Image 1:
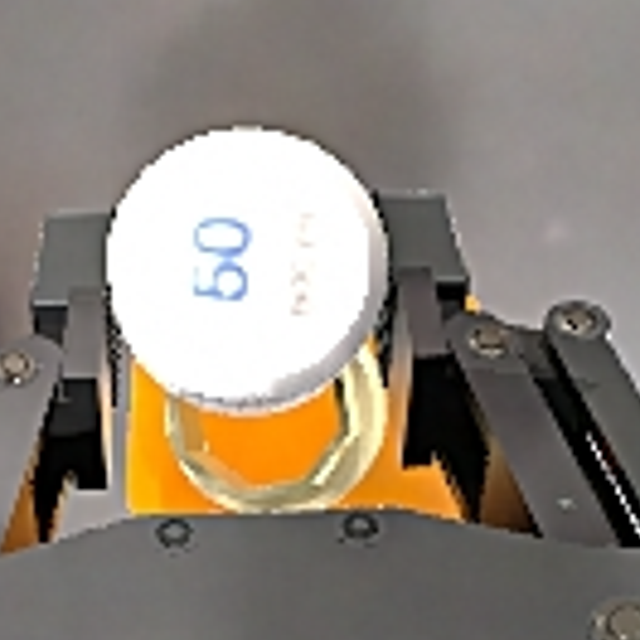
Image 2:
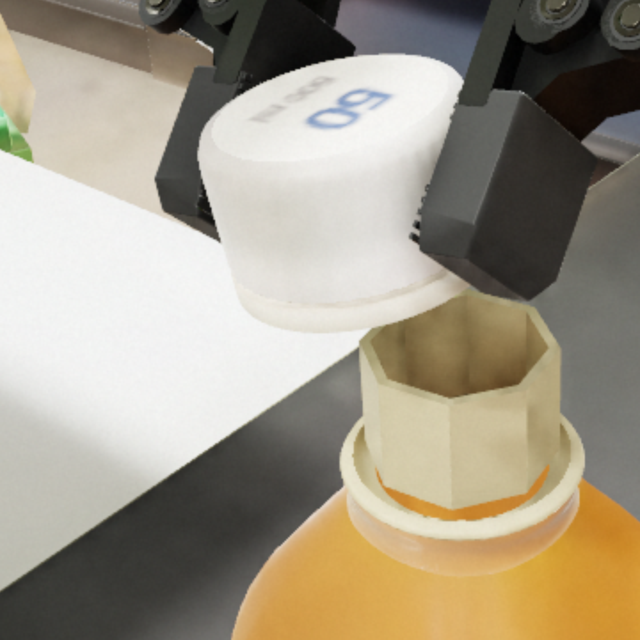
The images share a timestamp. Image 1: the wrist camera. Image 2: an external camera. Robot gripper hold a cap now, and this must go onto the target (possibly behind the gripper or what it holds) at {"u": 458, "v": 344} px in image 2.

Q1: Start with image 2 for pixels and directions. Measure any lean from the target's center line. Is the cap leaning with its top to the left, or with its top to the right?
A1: Top to the left
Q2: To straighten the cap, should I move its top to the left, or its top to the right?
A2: Top to the right
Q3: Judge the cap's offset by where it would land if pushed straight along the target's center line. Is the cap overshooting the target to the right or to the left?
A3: left
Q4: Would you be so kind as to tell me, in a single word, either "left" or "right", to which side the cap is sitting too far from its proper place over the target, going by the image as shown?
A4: left
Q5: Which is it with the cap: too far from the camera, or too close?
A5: Too close to the camera, 10.9 mm.
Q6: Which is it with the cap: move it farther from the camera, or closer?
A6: Move it farther from the camera, 10.9 mm.
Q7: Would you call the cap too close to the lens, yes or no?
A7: Yes
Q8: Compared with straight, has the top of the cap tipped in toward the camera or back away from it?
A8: It has tipped 3 degrees back away from the camera.
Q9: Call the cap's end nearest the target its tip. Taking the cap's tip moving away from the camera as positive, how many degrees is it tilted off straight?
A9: -3°
